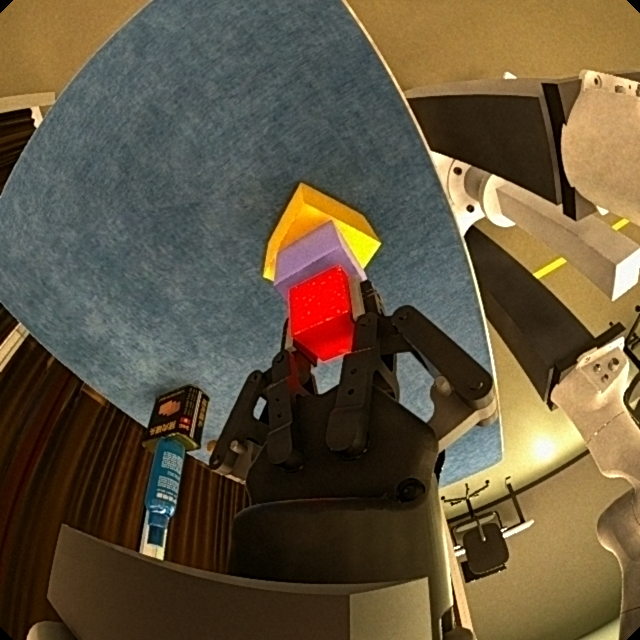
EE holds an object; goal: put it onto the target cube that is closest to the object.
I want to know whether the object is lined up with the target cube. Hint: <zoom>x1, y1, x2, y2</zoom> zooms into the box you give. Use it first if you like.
<zoom>270, 200, 430, 360</zoom>
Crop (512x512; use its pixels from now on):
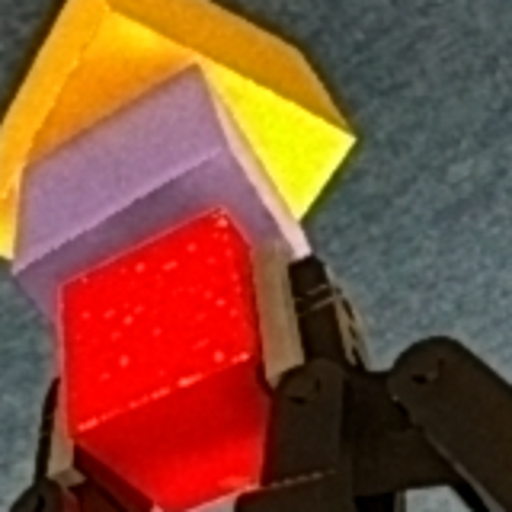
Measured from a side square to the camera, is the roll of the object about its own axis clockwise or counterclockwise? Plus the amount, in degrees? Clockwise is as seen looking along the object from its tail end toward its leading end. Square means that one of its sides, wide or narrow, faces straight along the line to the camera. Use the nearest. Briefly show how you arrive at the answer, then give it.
Across its leading end, its midline runs from (108, 334) to (264, 262)
Square to the camera, that would run from (95, 313) to (272, 286)
So it's rolled about 23° counterclockwise
Answer: Counterclockwise, 23°
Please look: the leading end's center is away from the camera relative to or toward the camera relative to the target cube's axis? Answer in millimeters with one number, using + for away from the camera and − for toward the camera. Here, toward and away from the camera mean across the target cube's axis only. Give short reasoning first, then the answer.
Leading end at (184, 299), target cube at (182, 301)
Gap along the axis ≈ 7.3 mm
Pushed straight on, it lands at (180, 279)
Its miss has a component of 22.1 px toward the camera
Scale that way ≈ 4.18 px/mm
Offset = 22.1 / 4.18 = 5.3 mm
Answer: -5.3
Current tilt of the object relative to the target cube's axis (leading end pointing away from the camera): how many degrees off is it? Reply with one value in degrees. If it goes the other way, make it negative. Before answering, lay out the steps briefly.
Leading end at (184, 299)
30 mm back along its center line: (203, 424)
If it were straight, that would be at (202, 395)
The difference has a component of 31.9 px away from the camera
At about 4.48 px/mm, that's 31.9 / 4.48 = 7.1 mm
Its tail end leans asin(7.1 / 30) = 14° that way, so its leading end points toward the camera
Answer: -14
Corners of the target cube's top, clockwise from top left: (7, 274), (228, 143), (343, 328), (143, 433)
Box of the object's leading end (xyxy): [58, 204, 301, 378]
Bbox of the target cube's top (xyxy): [7, 143, 343, 433]
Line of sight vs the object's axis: 47°
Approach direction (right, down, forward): [-0.08, -0.61, 0.79]
